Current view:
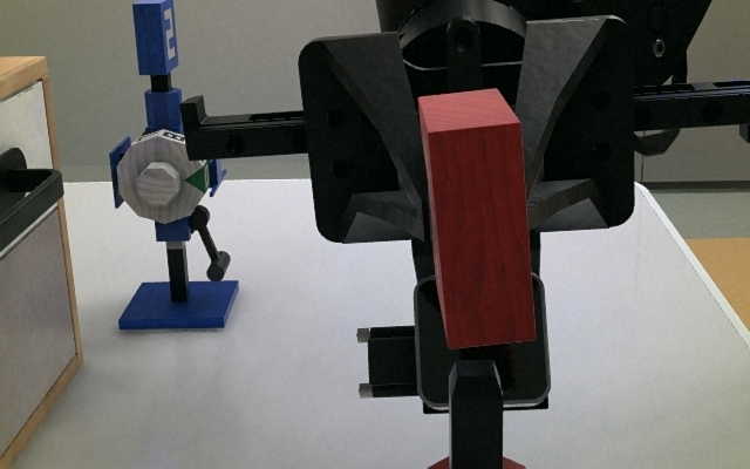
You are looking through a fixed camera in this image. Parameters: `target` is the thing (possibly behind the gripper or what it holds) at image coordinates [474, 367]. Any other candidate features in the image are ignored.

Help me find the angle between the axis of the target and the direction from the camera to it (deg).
64
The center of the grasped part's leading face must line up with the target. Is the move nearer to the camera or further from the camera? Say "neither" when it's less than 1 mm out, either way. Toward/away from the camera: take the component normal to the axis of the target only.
nearer
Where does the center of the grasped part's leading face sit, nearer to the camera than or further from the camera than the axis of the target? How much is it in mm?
5.3 mm further
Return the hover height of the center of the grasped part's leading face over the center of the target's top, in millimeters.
12.1
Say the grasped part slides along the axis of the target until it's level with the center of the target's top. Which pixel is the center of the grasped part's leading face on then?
[482, 358]
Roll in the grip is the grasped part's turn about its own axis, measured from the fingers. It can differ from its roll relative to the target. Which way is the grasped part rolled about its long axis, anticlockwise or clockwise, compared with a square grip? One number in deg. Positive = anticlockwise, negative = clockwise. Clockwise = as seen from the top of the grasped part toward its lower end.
+5
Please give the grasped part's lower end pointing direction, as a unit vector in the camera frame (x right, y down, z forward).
[0.11, 0.95, 0.30]
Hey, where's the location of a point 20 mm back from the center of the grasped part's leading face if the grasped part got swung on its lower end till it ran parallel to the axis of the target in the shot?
[483, 229]
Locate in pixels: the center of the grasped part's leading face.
[482, 311]
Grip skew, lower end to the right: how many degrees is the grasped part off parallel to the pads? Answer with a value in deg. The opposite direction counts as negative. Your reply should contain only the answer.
+1
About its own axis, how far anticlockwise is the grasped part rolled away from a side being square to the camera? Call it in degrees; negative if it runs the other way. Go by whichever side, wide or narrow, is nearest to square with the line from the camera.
+4
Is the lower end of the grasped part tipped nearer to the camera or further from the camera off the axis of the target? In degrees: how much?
0°
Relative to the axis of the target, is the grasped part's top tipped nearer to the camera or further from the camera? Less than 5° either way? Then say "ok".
ok
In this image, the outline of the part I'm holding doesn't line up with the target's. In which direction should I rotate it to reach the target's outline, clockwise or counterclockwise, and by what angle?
Clockwise, 7°.
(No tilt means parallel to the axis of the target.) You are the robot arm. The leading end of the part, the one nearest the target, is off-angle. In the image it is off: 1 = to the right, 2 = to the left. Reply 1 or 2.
1
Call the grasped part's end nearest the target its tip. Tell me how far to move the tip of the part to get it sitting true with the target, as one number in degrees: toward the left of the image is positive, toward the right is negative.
5°
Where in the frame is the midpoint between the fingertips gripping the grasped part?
[471, 211]
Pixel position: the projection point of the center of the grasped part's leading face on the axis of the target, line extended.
[475, 319]
